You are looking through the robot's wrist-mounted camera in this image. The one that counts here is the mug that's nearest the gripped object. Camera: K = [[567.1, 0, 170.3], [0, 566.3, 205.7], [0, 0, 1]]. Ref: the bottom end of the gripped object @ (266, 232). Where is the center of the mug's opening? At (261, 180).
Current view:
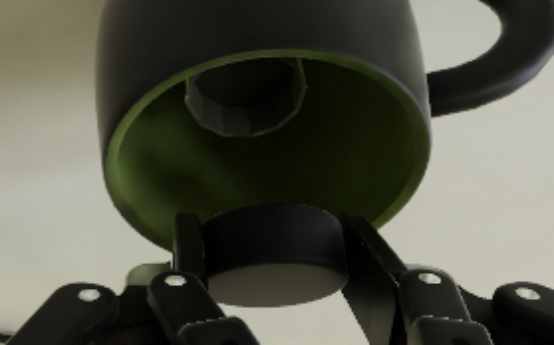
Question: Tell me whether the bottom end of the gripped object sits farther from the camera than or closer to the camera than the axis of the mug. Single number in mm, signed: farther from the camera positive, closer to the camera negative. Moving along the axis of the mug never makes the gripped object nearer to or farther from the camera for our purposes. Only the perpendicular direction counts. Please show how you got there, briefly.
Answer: Leading end at (266, 232), mug at (261, 180)
Gap along the axis ≈ 5.7 mm
Pushed straight in, it lands at (264, 217)
Its miss has a component of 37.4 px farther from the camera
Scale that way ≈ 2.17 px/mm
Offset = 37.4 / 2.17 = 17.2 mm
=> 17.2
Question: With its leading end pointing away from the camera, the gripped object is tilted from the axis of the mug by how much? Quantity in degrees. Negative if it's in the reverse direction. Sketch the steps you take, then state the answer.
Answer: Leading end at (266, 232)
10 mm back along its center line: (269, 264)
If it were straight, that would be at (269, 261)
The difference has a component of 4.2 px farther from the camera
At about 1.91 px/mm, that's 4.2 / 1.91 = 2.2 mm
Its tail end leans asin(2.2 / 10) = 13° that way, so its leading end points closer to the camera
=> -13
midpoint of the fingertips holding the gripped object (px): (264, 246)
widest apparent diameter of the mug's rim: 305 px
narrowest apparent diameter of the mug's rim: 202 px
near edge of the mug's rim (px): (248, 58)
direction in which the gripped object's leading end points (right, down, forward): [0.00, -0.90, 0.44]
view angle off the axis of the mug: 49°
